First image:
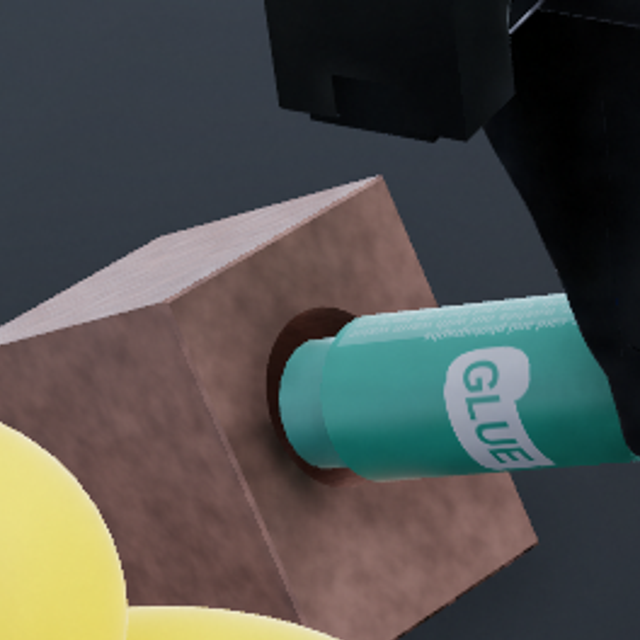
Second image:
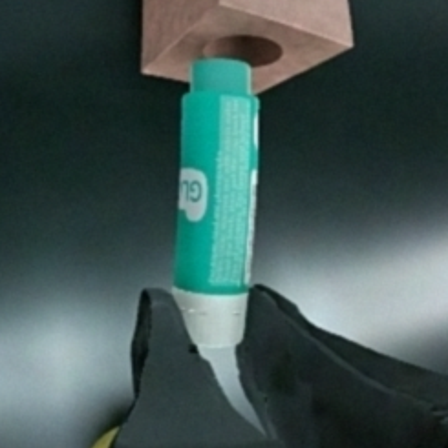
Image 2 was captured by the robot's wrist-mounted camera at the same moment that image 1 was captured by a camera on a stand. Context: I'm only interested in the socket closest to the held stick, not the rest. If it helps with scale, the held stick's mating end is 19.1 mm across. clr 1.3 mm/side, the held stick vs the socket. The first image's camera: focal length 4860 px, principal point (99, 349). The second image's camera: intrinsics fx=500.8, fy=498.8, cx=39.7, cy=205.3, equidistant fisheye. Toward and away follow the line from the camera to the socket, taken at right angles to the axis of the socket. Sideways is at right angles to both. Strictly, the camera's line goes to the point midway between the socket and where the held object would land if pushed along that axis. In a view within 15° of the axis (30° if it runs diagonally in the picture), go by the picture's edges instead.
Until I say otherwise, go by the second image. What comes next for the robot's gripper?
Tilt the held stick's rear end 7.6 degrees toward the viewer, pivoting on its leading end. Move the held stick 6 mm to the right and 5 mm away from the viewer. Then slide it straight in.
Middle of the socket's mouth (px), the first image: (335, 397)
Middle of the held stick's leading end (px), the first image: (322, 403)
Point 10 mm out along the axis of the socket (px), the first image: (392, 383)
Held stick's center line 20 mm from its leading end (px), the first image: (454, 391)
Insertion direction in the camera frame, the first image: [-0.63, 0.16, 0.76]
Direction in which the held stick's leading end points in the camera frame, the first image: [-0.71, 0.08, 0.70]
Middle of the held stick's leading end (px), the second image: (220, 66)
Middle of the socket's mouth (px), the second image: (243, 52)
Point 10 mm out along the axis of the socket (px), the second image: (244, 87)
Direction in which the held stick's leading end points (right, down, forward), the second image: [0.05, -1.00, -0.04]
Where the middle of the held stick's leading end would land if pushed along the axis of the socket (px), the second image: (220, 43)
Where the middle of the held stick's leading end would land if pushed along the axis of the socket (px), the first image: (286, 412)
